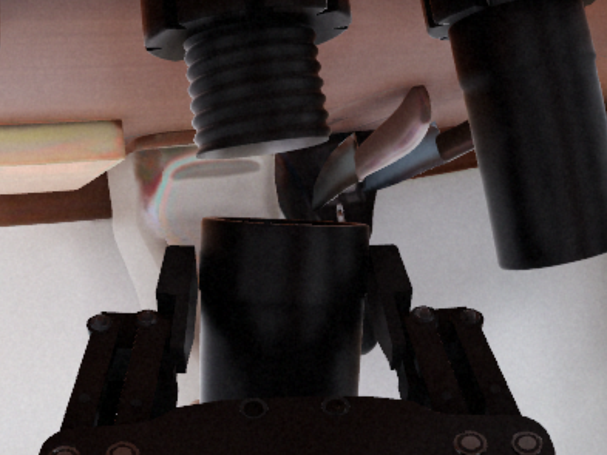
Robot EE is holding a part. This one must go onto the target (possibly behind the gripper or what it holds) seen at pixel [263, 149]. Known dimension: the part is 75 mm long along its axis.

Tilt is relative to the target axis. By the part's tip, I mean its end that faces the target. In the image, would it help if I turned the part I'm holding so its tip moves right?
No
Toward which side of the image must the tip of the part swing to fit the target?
Left
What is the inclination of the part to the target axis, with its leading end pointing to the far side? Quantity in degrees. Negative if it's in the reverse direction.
-1
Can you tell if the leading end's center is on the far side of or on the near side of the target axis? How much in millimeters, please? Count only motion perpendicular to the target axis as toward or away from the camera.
Unclear from this view: somewhere between 6.0 mm to the near side and 12.0 mm to the far side. I'd look again from closer, or from another side.
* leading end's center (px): (285, 221)
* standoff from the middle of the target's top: 19.3 mm
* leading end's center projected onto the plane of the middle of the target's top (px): (274, 148)
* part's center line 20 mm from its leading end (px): (282, 297)
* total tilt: 11°
